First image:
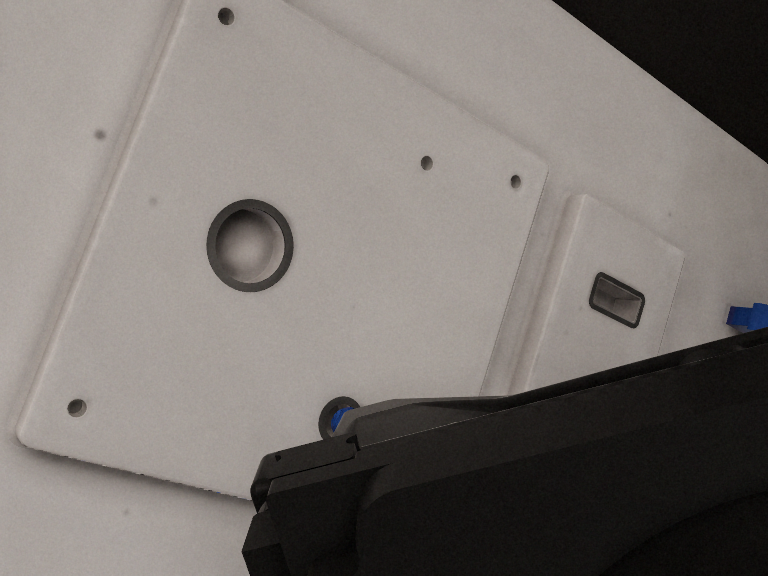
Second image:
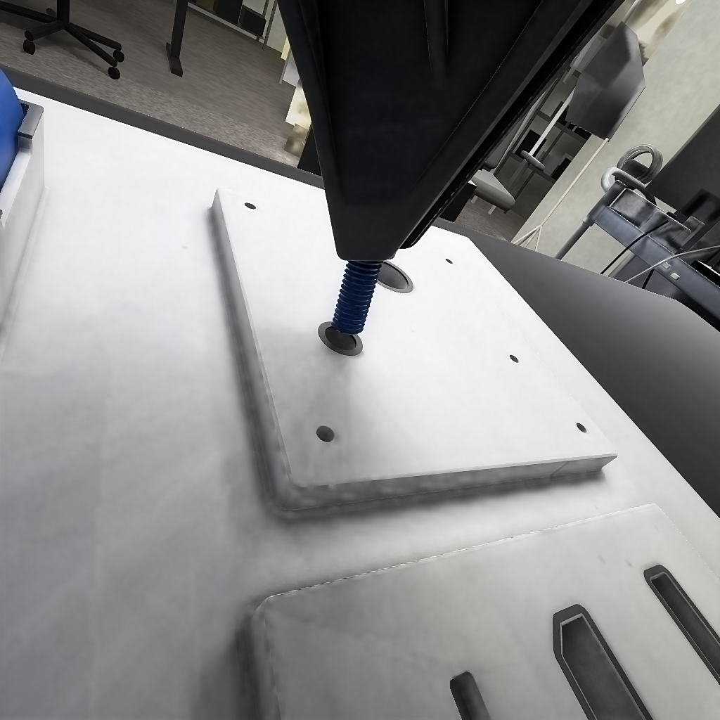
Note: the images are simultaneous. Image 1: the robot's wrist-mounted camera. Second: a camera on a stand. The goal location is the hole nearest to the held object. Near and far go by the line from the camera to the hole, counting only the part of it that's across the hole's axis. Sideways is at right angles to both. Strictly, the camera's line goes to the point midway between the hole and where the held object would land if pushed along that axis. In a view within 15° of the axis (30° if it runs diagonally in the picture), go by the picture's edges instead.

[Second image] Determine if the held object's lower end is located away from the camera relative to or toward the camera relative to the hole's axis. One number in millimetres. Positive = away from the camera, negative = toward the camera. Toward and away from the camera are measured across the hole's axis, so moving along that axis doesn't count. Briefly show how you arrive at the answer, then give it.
The second image: leading end at x=347, y=327, hole at x=340, y=337
The first image: leading end at x=347, y=422, hole at x=341, y=421
Let g be the gap along the axis, d the offset away from the second image's camera, and s the offset to the right in the second image
s ≈ 0.1 mm
In the second image it looks 3.0 mm out along the axis: 0.82 g + 0.57 d = 3.0
In the first image it looks 1.5 mm out along the axis: 0.52 g - 0.72 d + 0.47 s = 1.5
Solving: g = 3.4 mm, d = 0.4 mm
Answer: +0.4
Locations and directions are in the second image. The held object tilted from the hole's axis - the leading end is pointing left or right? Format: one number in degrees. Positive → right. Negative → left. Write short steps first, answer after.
Leading end at x=347, y=327
10 mm back along its center line: x=356, y=291
If it were straight, that would be at x=364, y=296
The difference has a component of 9.5 px left
At about 4.2 px/mm, that's 9.5 / 4.2 = 2.3 mm
Its back end leans asin(2.3 / 10) = 13° that way, so its leading end points right
Answer: +13
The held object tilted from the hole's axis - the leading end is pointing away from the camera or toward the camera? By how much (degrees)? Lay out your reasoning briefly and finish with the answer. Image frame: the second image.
If it were straight, the held object would be seen about 57° from end-on
It's seen about 65° from end-on
Its back end leans 65 - 57 = 8° away from the camera, so its leading end points toward the camera
Answer: toward, 8 deg
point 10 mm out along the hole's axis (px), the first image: x=361, y=429
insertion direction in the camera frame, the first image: [-0.53, -0.05, 0.85]
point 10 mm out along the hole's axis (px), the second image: x=357, y=308
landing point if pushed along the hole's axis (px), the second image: x=341, y=337
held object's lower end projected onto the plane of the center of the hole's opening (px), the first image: x=340, y=420
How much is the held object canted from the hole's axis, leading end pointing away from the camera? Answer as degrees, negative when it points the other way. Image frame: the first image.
+13
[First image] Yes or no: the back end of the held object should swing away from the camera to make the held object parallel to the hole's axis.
yes
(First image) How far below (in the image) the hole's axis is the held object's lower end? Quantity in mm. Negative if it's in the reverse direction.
-0.3
